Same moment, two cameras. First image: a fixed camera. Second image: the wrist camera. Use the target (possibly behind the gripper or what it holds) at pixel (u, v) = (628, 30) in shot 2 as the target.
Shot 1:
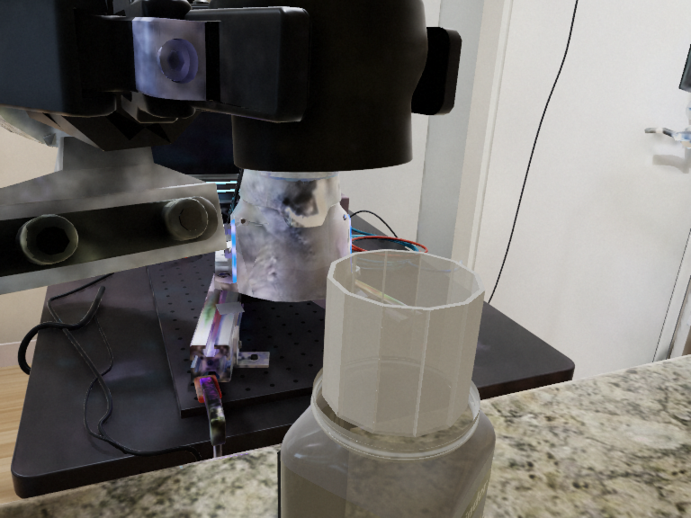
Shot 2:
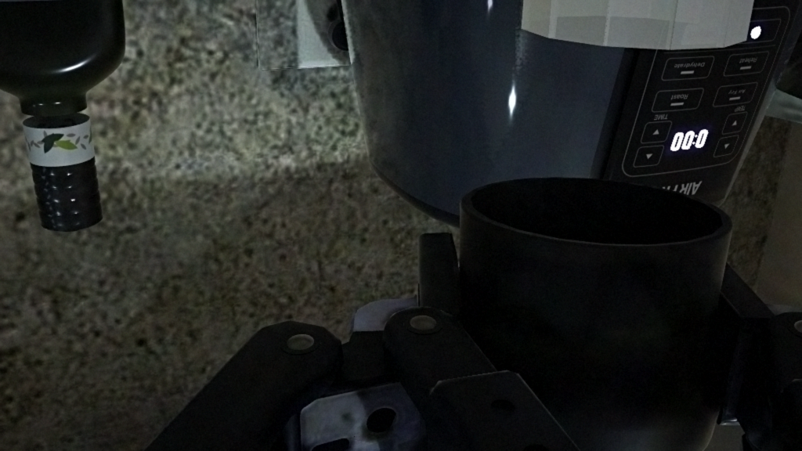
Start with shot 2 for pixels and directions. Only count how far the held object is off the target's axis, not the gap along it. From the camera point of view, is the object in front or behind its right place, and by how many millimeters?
In front, 25 mm
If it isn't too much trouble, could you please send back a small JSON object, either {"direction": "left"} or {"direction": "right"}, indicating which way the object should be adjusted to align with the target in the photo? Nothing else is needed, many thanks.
{"direction": "right"}
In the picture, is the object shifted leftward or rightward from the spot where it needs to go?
It's shifted leftward.
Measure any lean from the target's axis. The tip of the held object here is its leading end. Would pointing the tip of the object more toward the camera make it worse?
No
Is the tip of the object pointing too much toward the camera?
No
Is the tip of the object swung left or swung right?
It's swung left.
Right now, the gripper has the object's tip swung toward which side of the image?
Left
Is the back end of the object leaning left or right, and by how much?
Right, 1.7°
